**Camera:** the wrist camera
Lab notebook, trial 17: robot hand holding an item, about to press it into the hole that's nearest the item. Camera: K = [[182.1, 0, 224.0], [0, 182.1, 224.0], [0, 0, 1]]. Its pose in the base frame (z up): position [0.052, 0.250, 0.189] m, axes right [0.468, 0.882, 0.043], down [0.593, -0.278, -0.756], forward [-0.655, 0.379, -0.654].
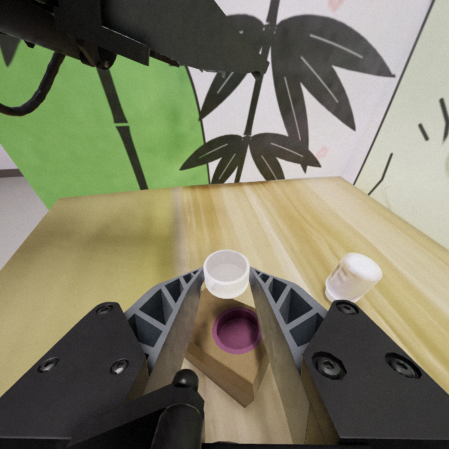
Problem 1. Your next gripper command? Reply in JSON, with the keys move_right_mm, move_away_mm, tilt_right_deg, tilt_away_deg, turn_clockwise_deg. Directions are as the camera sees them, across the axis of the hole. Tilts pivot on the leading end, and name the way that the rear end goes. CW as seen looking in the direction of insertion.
{"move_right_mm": 2.5, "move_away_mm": -3.8, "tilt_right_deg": -5, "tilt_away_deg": 13, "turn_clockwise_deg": 0}
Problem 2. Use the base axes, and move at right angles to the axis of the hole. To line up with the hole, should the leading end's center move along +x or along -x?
+x
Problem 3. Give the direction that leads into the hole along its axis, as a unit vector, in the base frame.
[0.35, 0.00, -0.94]
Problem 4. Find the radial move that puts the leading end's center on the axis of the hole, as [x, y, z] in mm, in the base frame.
[4.2, 0.8, 1.6]
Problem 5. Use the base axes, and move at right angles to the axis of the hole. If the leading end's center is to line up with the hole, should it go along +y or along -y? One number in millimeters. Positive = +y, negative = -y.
0.8
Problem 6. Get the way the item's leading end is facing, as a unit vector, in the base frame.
[0.11, 0.01, -0.99]
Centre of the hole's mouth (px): [237, 327]
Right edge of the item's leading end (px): [248, 277]
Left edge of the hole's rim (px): [216, 330]
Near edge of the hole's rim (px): [240, 348]
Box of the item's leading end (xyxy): [205, 263, 248, 299]
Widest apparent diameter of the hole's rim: 43 px
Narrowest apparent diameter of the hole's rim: 39 px
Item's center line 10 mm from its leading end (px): [226, 269]
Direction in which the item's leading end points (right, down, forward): [0.02, 0.81, 0.58]
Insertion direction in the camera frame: [0.12, 0.92, 0.38]
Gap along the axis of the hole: 39.2 mm
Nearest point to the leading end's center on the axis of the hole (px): [231, 283]
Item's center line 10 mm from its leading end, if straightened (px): [224, 267]
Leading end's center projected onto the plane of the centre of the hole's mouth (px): [233, 323]
